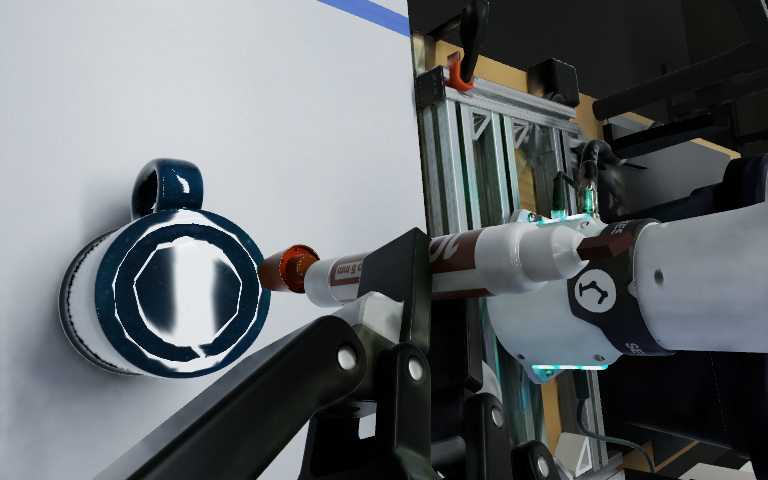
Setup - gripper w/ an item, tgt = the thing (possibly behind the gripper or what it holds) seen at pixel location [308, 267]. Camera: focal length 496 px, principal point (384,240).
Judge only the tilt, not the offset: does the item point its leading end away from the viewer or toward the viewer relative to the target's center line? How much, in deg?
away, 1°

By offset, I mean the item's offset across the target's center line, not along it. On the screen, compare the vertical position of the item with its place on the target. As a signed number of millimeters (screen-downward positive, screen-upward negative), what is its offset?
+7 mm

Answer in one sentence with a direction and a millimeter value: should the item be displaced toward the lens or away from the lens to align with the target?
It should be displaced 5 mm toward the lens.
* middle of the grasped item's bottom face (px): (324,283)
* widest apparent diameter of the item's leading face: 48 px
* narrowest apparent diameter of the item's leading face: 41 px
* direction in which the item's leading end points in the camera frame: [-0.63, 0.14, 0.77]
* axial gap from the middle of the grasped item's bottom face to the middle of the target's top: 1 mm
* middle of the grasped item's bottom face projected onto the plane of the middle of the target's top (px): (322,284)
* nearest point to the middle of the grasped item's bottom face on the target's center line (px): (310,267)
